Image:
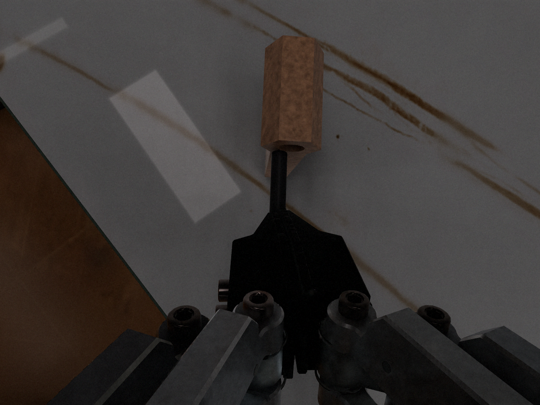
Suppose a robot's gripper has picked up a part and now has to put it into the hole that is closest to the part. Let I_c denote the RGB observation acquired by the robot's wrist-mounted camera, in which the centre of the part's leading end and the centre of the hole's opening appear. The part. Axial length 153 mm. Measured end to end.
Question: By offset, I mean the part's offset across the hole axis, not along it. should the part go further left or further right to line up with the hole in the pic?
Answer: further right

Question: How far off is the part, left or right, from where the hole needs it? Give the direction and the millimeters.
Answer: 4.1 mm left

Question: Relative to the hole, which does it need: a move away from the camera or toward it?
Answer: toward

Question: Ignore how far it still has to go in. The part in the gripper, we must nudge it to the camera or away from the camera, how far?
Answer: To the camera, 3.0 mm.
